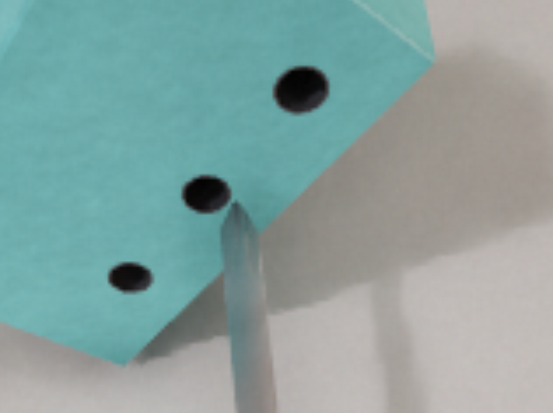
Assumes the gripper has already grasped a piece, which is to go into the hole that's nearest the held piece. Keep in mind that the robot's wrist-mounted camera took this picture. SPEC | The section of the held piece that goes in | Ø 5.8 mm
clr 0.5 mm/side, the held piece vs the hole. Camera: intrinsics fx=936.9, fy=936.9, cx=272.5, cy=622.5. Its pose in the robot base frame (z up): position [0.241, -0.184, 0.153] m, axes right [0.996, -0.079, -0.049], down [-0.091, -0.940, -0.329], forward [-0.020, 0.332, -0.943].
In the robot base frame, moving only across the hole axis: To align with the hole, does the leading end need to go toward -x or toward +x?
-x
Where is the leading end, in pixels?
x=236, y=204
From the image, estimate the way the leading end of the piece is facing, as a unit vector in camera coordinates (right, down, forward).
[-0.09, -0.93, 0.35]
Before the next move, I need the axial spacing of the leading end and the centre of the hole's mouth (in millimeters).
2.4 mm
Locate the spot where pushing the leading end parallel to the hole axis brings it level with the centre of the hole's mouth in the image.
x=235, y=191
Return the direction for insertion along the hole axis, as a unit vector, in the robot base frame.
[-0.01, 1.00, 0.00]
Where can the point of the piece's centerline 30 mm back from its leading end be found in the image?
x=252, y=371
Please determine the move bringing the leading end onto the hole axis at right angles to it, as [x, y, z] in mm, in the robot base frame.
[-4.4, 0.0, 0.0]
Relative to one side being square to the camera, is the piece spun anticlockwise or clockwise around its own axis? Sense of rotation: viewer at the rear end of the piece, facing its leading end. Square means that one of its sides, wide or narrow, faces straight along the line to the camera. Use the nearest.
anticlockwise
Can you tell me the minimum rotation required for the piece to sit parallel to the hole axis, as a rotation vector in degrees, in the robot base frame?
[1, 0, 0]
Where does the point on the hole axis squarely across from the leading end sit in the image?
x=207, y=207
